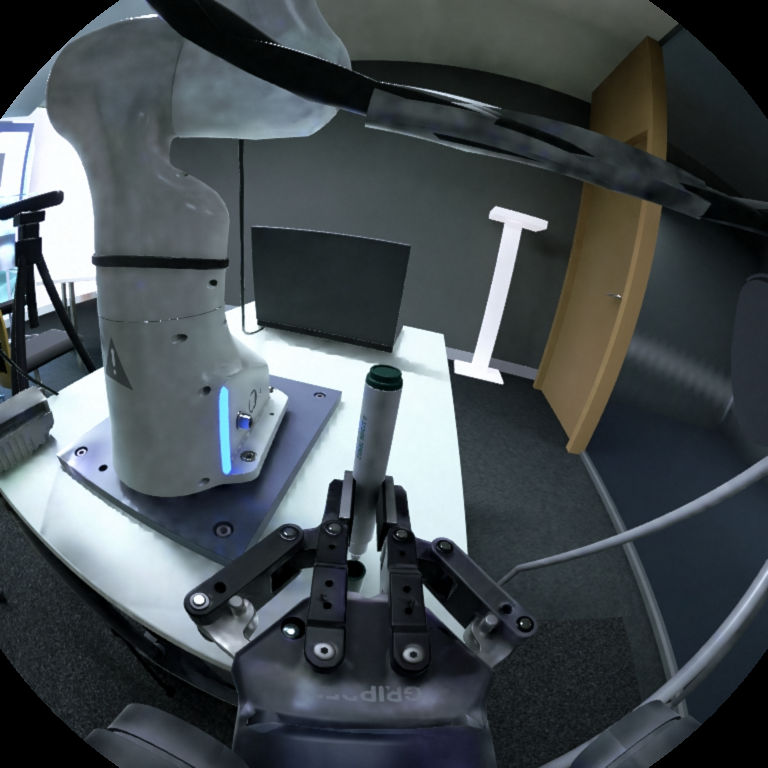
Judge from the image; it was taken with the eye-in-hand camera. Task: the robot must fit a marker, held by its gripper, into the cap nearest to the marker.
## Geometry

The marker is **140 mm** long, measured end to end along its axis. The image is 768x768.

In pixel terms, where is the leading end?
[354, 559]

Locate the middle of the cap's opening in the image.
[353, 569]

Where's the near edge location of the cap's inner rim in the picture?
[351, 577]

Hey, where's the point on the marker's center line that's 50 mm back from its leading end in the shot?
[362, 513]

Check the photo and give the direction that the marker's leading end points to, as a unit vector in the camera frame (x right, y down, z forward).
[-0.15, 0.90, 0.42]

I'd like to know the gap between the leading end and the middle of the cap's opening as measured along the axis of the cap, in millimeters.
3.5 mm

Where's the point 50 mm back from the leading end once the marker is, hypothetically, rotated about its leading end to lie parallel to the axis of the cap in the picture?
[363, 513]

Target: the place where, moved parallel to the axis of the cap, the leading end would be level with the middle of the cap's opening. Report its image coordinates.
[354, 562]

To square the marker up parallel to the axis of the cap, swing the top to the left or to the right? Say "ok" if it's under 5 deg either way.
ok

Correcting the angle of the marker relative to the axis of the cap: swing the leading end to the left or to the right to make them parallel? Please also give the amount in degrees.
left, 0.7 deg

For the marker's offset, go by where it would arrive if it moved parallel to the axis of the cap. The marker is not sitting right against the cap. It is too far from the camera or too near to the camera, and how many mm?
Too far from the camera, by 6.1 mm.

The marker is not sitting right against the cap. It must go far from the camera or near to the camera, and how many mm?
Near to the camera, by 6.1 mm.
